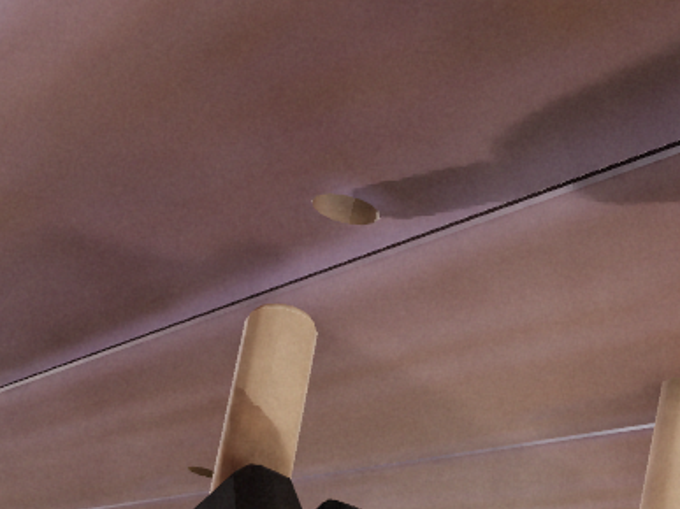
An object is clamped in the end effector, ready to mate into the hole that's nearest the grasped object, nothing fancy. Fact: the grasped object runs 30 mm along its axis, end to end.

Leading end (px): (282, 319)
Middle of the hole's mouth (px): (345, 209)
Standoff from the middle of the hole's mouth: 9.2 mm
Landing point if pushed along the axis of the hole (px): (309, 212)
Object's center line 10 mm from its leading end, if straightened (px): (252, 440)
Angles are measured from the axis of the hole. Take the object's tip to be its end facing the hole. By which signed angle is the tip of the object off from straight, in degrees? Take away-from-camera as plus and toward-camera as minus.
+11°
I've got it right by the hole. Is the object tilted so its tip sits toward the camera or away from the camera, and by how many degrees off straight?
Tip away from the camera, 11°
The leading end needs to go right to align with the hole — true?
Yes
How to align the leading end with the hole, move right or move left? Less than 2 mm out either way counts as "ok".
Right
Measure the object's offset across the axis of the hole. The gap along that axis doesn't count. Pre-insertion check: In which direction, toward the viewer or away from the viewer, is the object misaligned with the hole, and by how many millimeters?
Away from the viewer, 2.3 mm
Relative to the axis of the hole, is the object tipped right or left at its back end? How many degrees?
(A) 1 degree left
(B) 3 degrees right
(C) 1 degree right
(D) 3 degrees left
B
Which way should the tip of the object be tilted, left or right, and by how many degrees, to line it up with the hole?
Right, 3 degrees
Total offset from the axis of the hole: 3.6 mm
